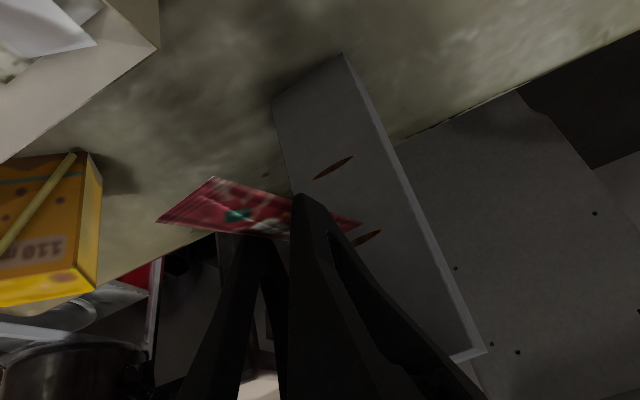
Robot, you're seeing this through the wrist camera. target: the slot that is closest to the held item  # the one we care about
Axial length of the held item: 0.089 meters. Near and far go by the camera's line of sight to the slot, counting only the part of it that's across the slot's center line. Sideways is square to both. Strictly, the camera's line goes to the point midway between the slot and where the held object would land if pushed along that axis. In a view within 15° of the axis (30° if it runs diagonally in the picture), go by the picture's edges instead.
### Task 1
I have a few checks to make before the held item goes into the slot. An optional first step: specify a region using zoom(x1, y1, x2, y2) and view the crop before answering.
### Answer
zoom(210, 100, 430, 320)
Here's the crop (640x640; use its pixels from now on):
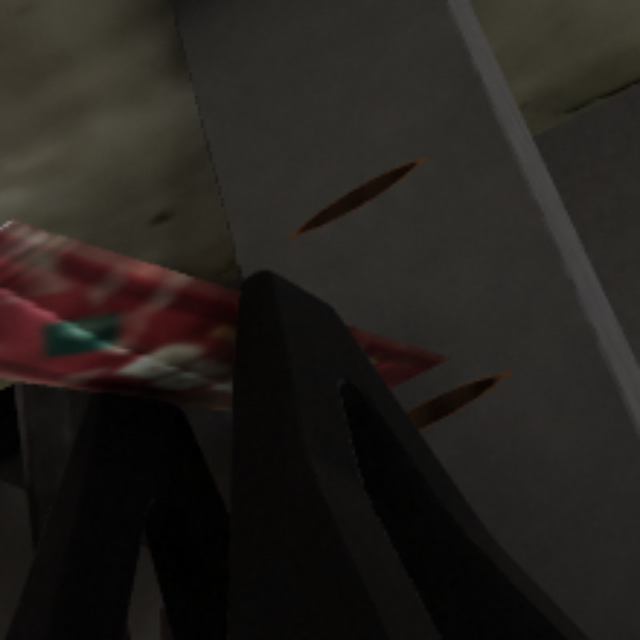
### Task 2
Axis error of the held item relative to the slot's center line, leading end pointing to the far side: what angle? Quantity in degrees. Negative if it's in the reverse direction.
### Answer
6
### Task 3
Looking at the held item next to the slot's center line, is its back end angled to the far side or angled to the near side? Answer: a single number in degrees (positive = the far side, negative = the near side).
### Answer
-6
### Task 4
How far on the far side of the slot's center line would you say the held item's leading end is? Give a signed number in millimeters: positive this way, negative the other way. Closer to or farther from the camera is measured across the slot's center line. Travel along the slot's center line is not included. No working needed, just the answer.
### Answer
3
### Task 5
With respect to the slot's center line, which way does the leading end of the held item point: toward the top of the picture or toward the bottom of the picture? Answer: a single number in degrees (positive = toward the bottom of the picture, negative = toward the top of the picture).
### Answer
-9
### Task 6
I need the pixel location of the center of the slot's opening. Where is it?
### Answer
(428, 412)
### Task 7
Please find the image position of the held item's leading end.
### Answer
(384, 391)
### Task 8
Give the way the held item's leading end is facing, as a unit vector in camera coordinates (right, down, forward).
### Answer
[0.51, 0.18, 0.84]
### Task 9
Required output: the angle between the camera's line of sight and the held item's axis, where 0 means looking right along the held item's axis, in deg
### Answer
28
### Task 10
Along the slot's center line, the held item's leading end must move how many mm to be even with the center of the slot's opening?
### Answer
10 mm
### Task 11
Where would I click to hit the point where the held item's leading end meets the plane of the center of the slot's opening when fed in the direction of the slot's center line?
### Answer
(414, 410)
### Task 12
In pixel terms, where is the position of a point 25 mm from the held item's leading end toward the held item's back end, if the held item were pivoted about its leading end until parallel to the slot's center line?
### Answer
(298, 337)
